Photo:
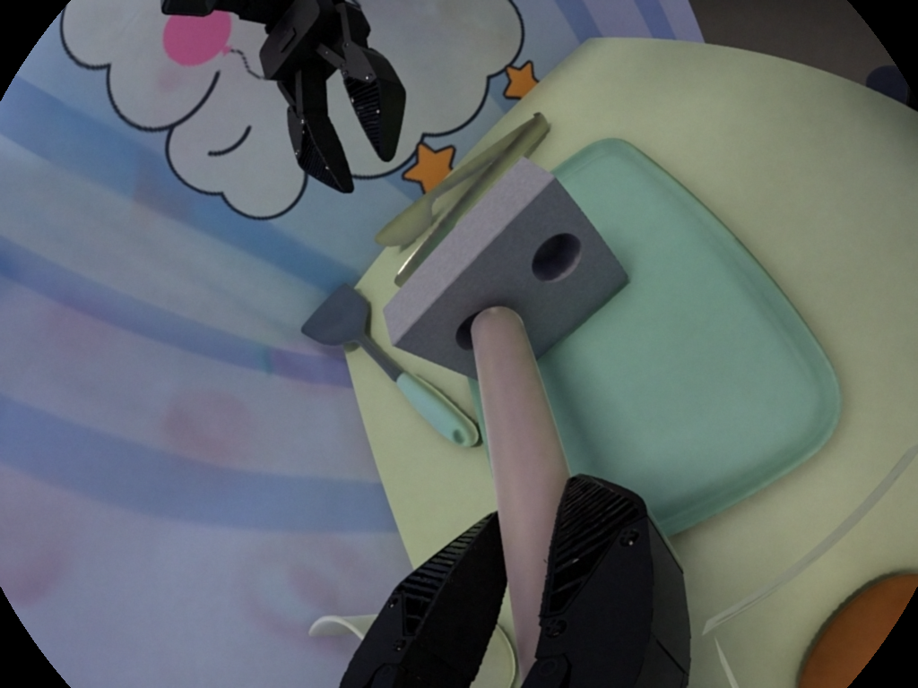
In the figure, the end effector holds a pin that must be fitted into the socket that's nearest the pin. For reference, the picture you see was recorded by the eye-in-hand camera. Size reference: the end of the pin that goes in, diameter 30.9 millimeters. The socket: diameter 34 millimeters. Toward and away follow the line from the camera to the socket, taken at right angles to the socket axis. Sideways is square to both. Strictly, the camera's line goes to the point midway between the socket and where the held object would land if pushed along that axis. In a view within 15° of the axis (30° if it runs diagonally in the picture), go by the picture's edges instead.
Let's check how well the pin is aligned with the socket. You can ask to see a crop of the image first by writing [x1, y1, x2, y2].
[370, 240, 620, 490]
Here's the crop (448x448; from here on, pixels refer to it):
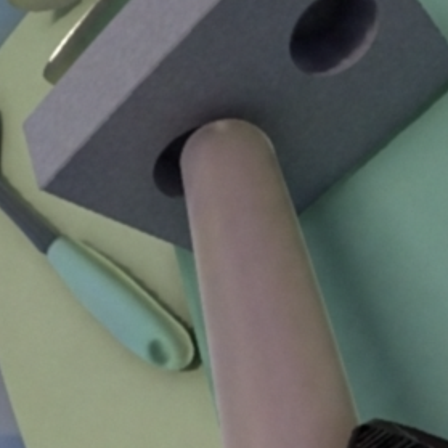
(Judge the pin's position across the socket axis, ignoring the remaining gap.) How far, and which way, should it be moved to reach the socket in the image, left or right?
8.8 mm left
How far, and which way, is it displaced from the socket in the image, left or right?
8.8 mm right
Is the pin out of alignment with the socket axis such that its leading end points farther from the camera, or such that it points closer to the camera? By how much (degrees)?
12 degrees farther
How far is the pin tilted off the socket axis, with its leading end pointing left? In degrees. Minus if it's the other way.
-10
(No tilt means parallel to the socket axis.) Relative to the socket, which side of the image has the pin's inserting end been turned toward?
Right
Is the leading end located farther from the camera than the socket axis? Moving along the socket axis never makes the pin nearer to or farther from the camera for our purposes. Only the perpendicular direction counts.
No
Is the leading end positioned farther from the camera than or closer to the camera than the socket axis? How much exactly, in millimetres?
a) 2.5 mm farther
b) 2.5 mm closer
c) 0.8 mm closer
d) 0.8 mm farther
b
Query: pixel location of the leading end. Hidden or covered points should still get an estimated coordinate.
(226, 154)
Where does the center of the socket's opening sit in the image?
(201, 164)
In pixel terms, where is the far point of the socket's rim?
(217, 191)
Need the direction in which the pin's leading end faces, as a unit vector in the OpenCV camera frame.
[-0.07, -0.64, 0.77]
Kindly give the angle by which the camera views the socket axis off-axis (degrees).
49
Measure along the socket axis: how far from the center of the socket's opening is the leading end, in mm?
4.0 mm
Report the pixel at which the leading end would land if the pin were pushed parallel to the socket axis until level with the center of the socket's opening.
(221, 146)
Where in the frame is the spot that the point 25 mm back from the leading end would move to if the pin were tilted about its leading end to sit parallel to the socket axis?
(257, 208)
